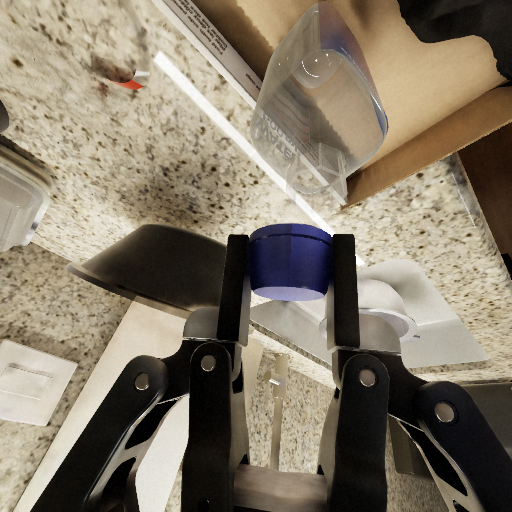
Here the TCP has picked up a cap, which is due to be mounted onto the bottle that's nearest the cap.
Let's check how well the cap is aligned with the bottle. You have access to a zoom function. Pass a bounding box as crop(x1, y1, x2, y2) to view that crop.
crop(210, 110, 390, 290)
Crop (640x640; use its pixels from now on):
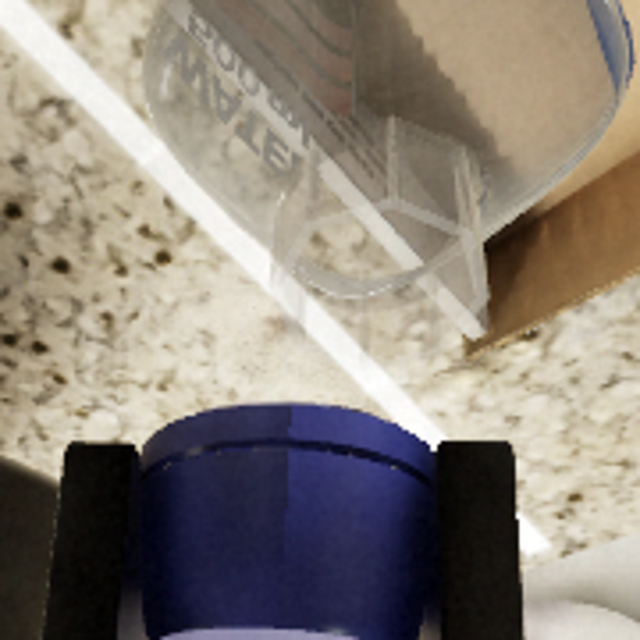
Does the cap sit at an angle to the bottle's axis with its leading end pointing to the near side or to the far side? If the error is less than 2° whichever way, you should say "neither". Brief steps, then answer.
Leading end at (285, 459)
10 mm back along its center line: (281, 547)
If it were straight, that would be at (280, 532)
The difference has a component of 19.3 px to the far side
At about 5.88 px/mm, that's 19.3 / 5.88 = 3.3 mm
Its back end leans asin(3.3 / 10) = 19° that way, so its leading end points to the near side
Answer: Near side
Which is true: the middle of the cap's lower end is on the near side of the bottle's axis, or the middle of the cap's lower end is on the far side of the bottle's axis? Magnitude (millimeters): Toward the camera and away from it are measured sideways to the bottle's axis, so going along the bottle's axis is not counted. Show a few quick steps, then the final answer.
Leading end at (285, 459), bottle at (377, 293)
Gap along the axis ≈ 25.2 mm
Pushed straight on, it lands at (296, 308)
Its miss has a component of 15.3 px to the far side
Scale that way ≈ 6.54 px/mm
Offset = 15.3 / 6.54 = 2.3 mm
Answer: 2.3 mm to the far side
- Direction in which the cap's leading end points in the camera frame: [0.09, -0.94, 0.32]
